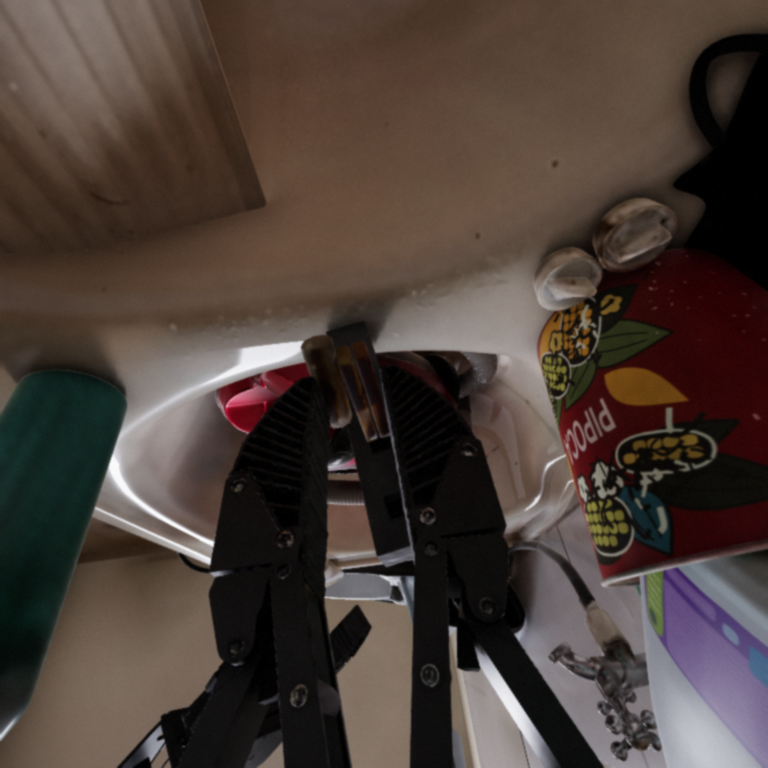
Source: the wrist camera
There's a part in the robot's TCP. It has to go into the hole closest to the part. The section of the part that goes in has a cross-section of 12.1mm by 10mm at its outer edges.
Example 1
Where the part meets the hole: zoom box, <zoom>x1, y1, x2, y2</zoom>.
<zoom>310, 360, 440, 490</zoom>
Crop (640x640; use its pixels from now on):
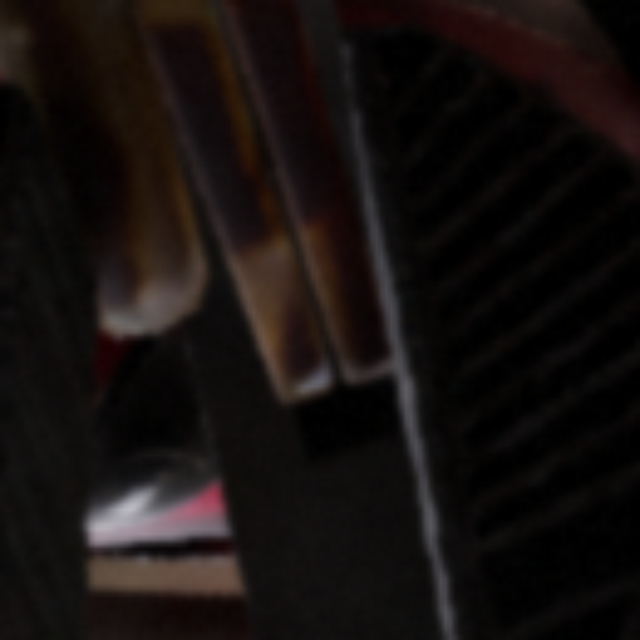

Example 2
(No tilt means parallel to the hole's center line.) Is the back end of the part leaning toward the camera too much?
No

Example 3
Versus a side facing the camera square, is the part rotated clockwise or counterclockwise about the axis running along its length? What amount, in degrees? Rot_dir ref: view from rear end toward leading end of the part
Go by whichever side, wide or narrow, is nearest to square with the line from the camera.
Clockwise, 2 deg

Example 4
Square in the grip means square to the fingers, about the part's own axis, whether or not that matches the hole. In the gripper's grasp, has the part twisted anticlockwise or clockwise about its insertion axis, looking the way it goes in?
Anticlockwise

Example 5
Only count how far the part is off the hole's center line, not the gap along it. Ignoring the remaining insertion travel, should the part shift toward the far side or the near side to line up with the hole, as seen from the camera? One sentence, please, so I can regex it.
It should shift toward the far side.

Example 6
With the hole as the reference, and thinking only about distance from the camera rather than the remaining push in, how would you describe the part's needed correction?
Further from the camera

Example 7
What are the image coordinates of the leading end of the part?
(330, 351)

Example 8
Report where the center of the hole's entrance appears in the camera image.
(350, 396)

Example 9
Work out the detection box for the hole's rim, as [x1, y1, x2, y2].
[278, 333, 425, 462]

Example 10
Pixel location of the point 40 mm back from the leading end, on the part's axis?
(244, 77)

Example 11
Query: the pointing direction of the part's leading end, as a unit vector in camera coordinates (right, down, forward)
[0.16, 0.66, 0.74]

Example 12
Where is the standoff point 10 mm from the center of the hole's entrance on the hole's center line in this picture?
(334, 352)

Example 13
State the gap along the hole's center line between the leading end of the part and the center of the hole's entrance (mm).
14 mm

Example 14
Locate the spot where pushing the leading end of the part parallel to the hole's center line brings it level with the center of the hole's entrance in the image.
(354, 414)
